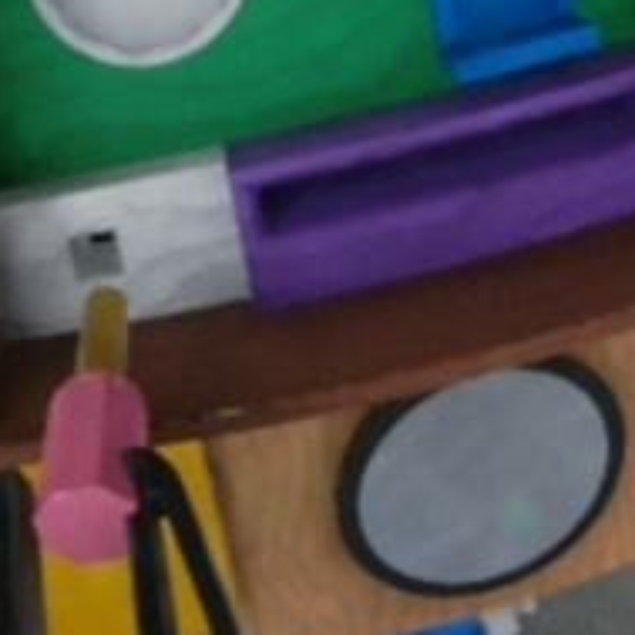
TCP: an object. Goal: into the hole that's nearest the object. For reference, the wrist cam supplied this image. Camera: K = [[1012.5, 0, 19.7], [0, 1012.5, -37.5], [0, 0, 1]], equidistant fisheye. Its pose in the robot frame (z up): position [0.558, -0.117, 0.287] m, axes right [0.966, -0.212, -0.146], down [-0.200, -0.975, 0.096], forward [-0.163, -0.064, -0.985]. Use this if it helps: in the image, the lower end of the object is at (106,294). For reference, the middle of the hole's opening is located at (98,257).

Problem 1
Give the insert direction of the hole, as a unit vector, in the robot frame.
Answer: [0.00, 0.00, -1.00]
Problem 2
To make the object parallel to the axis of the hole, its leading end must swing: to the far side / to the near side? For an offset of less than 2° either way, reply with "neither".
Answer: far side
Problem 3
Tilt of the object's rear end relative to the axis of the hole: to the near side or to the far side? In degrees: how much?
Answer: 4.8° to the far side
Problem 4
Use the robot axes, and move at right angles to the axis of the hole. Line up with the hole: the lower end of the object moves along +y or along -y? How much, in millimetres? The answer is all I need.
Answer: 1.5 mm -y
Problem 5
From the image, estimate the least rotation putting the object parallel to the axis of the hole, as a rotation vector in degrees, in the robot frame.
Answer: [-5, -1, 0]
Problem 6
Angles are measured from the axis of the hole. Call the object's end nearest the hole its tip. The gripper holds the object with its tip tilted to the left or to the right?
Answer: The tip is tilted to the left.
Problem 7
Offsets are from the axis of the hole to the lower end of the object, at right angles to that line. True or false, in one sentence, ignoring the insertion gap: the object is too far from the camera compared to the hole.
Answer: False, it is not too far from the camera.
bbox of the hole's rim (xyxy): [69, 230, 127, 283]
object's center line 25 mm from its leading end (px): (100,388)
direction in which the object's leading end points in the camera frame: [0.11, -0.19, 0.98]
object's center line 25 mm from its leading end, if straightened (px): (93,373)
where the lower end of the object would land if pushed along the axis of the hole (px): (114,245)
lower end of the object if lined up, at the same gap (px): (88,306)
